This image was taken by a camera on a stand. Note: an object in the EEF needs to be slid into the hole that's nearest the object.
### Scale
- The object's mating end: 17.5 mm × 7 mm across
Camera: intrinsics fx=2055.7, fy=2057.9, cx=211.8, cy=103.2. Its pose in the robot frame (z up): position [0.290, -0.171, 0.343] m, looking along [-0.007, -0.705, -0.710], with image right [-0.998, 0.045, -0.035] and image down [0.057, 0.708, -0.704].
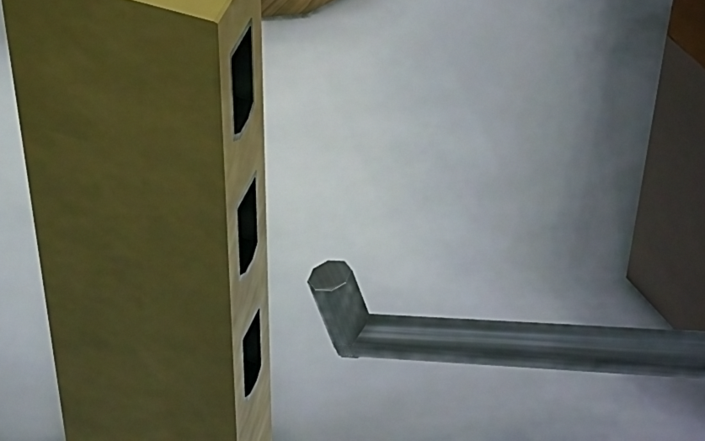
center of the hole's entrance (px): (247, 229)
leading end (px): (324, 311)
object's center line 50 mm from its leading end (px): (623, 326)
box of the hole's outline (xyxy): [237, 180, 257, 274]
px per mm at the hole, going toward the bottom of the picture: 6.1
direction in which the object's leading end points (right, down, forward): [-0.88, 0.00, 0.47]
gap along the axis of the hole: 15.7 mm
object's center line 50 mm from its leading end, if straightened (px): (624, 402)
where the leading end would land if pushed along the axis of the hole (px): (235, 283)
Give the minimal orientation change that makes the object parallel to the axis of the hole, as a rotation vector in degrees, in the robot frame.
[-8, -16, -3]
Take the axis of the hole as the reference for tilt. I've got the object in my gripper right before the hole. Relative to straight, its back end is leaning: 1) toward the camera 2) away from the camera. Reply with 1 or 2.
1
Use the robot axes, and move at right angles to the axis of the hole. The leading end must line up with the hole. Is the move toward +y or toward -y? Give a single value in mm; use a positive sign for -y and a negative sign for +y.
5.2
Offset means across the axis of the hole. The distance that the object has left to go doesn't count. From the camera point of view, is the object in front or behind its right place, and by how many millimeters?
Behind, 2.4 mm
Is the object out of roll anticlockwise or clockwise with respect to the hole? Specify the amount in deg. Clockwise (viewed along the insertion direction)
0°
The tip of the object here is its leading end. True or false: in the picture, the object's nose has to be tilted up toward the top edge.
True
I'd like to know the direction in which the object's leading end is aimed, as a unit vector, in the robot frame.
[0.88, -0.37, -0.30]
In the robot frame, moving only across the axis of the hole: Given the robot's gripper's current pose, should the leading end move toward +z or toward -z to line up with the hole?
+z
